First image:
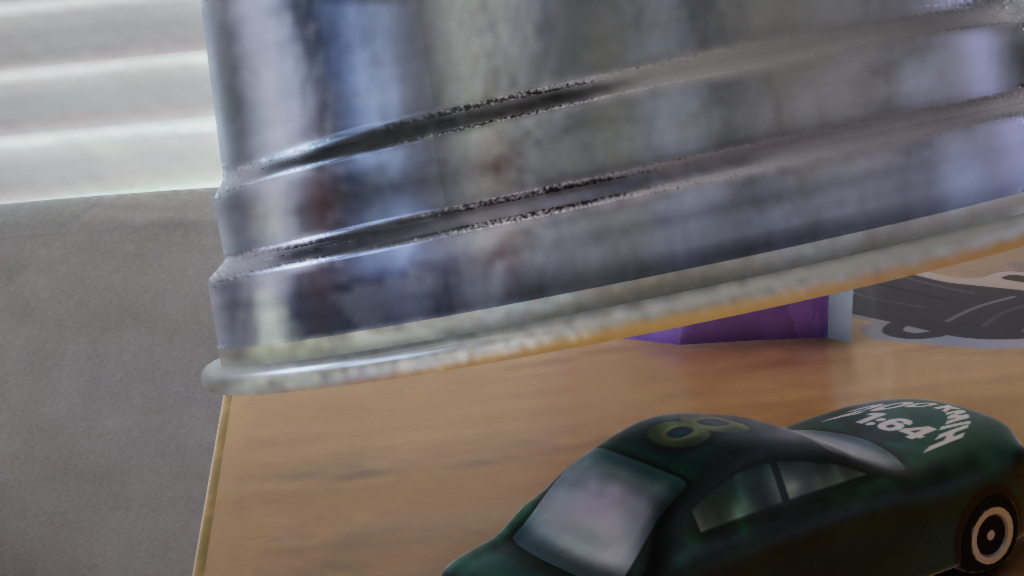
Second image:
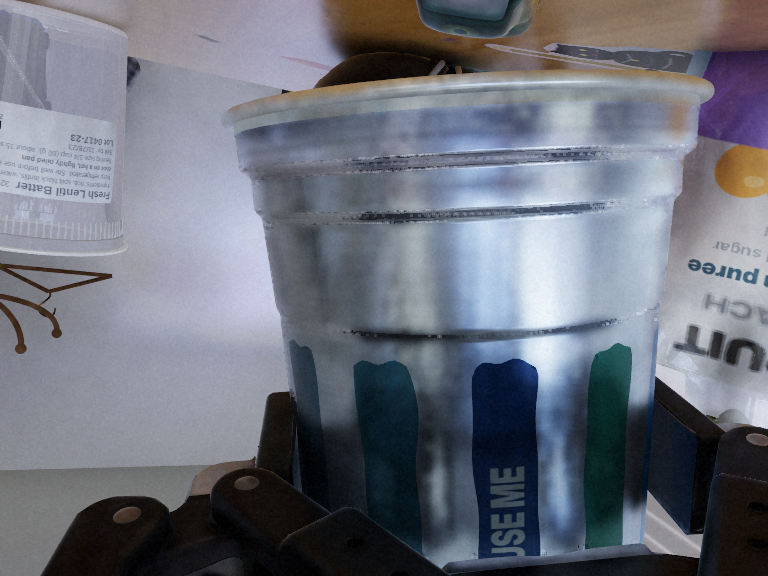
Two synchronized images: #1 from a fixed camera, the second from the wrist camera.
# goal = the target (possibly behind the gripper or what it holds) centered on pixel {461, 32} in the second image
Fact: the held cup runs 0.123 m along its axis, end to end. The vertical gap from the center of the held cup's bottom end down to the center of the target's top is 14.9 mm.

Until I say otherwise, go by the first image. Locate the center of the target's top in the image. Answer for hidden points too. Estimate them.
(695, 429)

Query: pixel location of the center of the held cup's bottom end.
(657, 295)

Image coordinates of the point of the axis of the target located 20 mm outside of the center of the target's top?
(682, 247)

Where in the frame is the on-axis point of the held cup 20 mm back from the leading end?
(619, 108)

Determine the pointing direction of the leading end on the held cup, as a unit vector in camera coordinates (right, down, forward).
[0.20, 0.98, 0.05]

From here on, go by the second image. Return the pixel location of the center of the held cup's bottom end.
(457, 106)

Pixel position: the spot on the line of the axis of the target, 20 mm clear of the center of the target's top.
(442, 130)

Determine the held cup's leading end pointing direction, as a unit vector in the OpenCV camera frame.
[-0.05, -0.99, -0.15]

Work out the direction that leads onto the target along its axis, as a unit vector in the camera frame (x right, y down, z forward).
[0.18, -0.97, -0.18]

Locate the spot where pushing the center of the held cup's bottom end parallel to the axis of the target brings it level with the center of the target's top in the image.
(472, 32)

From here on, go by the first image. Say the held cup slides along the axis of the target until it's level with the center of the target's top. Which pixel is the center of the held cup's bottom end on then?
(667, 428)

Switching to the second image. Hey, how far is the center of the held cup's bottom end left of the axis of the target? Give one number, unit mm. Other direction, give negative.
-2

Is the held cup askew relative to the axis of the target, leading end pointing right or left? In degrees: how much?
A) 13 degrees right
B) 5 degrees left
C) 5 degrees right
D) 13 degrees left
D

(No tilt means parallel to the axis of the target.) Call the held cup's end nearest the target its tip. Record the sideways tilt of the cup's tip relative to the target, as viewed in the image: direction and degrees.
Left, 13°

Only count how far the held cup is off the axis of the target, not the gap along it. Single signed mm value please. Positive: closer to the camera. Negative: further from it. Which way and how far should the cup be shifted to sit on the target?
-2

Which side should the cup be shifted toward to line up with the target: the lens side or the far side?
the far side

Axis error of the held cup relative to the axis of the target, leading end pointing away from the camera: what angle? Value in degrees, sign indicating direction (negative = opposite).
0
